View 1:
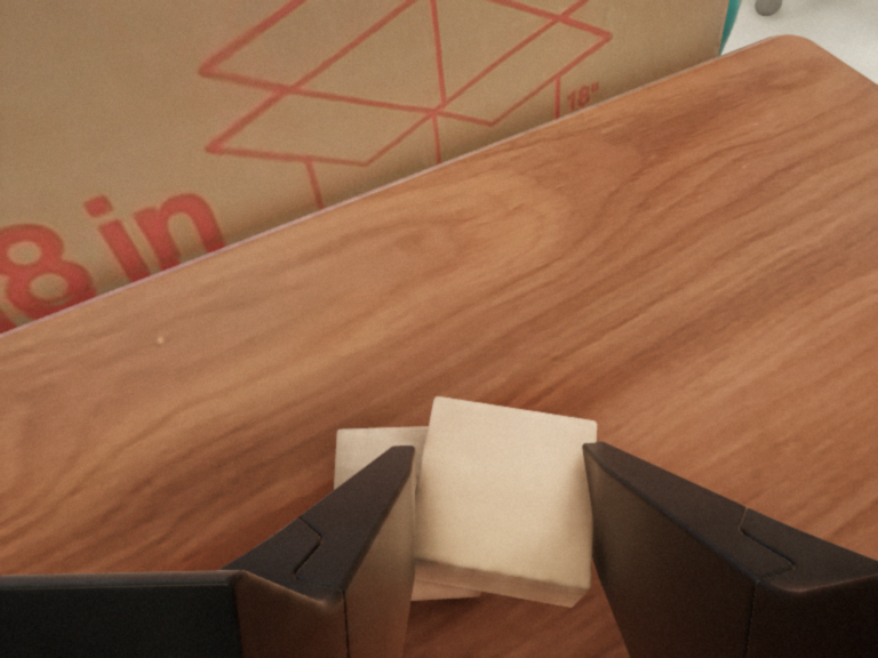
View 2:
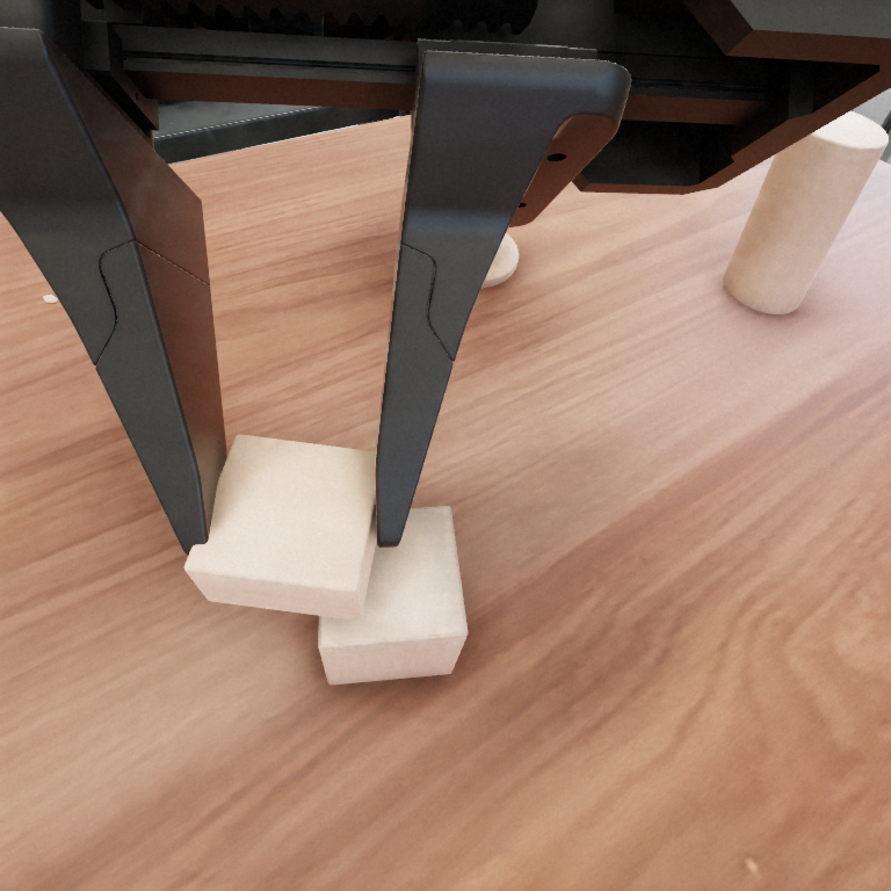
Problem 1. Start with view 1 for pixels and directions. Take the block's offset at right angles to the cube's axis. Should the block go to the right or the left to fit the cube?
It should go to the left.
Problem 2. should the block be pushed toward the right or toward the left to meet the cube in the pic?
toward the left
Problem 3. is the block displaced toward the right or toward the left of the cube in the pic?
toward the right
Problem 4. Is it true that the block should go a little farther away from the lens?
Yes
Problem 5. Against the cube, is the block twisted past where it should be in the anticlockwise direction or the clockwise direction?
clockwise
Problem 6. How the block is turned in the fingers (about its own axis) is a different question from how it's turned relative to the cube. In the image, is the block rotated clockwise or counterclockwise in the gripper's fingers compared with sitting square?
clockwise
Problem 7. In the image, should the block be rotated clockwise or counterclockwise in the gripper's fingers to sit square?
counterclockwise
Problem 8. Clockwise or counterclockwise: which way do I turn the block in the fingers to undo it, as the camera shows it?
counterclockwise
